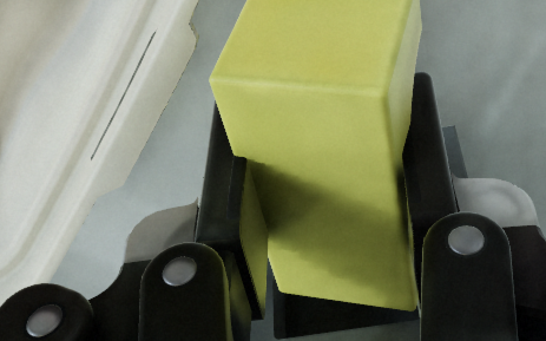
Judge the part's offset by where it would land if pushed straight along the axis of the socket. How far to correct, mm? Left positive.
5 mm
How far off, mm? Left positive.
-5 mm
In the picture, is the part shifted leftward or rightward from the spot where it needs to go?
It's shifted rightward.
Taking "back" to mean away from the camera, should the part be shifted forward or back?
forward
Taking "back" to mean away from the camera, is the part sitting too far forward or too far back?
too far back
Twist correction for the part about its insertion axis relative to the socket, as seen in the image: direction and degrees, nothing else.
counterclockwise 18°
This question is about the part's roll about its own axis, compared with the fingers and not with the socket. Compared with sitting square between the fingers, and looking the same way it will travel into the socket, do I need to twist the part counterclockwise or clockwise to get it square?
counterclockwise
